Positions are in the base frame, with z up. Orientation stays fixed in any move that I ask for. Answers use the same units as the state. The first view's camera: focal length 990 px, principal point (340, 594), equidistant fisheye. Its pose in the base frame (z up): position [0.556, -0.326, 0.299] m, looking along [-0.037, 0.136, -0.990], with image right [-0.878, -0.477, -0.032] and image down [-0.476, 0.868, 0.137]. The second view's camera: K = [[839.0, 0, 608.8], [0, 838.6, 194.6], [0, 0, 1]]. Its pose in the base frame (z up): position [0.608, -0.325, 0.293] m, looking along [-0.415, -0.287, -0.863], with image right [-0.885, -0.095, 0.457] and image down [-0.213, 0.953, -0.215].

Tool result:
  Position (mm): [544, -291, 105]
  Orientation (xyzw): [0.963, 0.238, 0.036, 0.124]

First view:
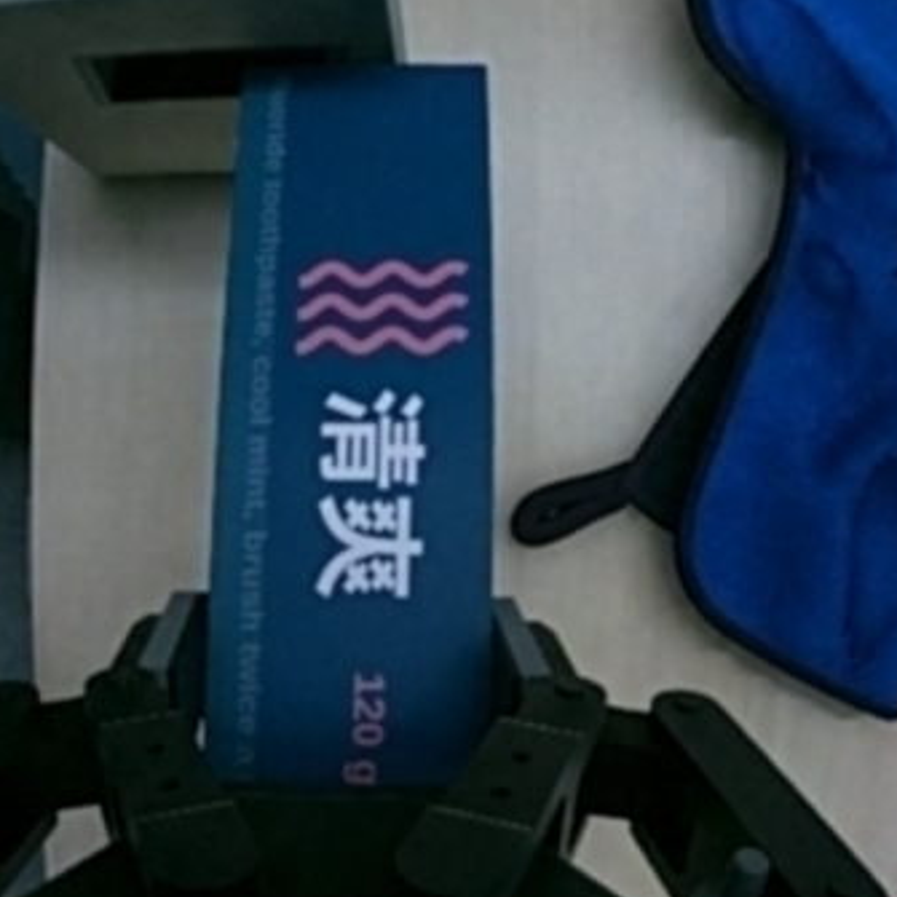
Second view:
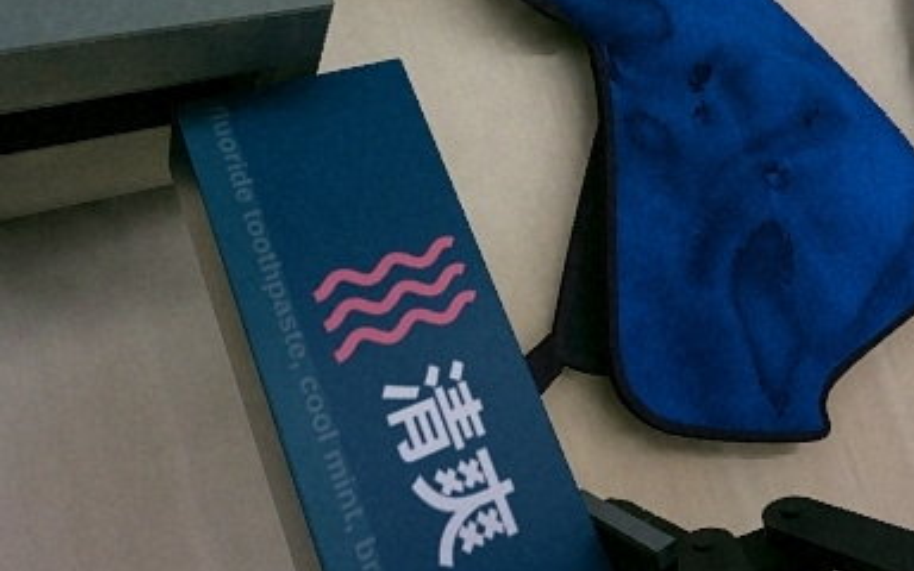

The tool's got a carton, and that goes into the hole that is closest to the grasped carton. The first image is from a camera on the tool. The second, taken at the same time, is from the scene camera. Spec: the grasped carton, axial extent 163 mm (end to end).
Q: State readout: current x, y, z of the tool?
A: [544, -291, 105]
